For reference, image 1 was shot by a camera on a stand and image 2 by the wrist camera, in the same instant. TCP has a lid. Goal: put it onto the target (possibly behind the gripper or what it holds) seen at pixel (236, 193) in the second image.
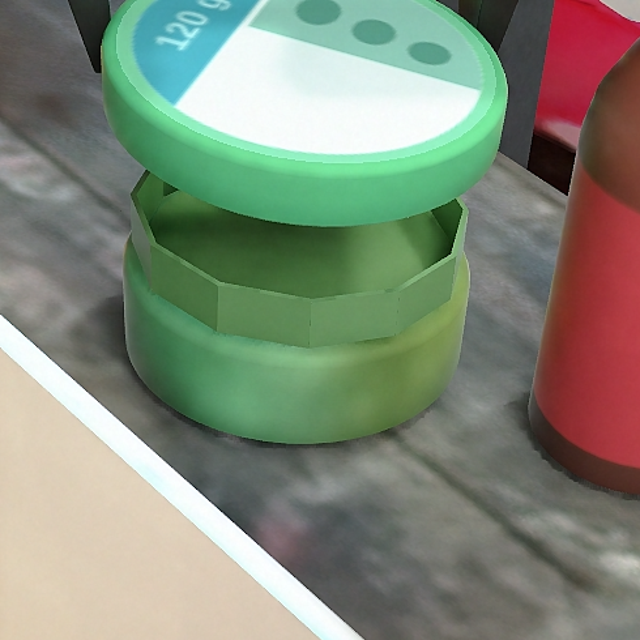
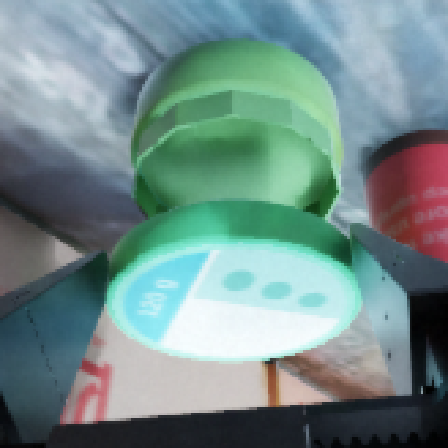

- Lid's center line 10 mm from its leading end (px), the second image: (234, 295)

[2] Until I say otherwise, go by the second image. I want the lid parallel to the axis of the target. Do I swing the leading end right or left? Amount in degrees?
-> 1° right

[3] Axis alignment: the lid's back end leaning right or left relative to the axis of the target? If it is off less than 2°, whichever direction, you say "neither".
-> neither
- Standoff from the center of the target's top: 30.0 mm

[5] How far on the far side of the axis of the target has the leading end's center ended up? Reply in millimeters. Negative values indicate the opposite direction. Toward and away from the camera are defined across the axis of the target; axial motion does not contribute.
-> +8.2

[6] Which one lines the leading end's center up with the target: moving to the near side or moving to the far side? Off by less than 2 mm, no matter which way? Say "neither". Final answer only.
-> Near side

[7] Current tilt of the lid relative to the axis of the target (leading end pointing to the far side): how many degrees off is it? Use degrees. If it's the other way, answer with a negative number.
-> -3

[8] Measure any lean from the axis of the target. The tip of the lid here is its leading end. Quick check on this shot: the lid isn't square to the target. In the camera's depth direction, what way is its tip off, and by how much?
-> Toward the camera, 3°
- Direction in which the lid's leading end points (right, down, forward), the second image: [-0.02, -0.74, 0.67]
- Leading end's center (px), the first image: (308, 113)
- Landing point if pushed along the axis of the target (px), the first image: (302, 220)
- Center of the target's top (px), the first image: (305, 202)
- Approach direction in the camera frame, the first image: [-0.20, 0.76, 0.62]
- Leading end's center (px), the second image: (234, 270)
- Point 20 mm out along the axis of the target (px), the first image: (309, 132)
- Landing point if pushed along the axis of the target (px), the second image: (235, 207)
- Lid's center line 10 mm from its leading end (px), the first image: (311, 76)
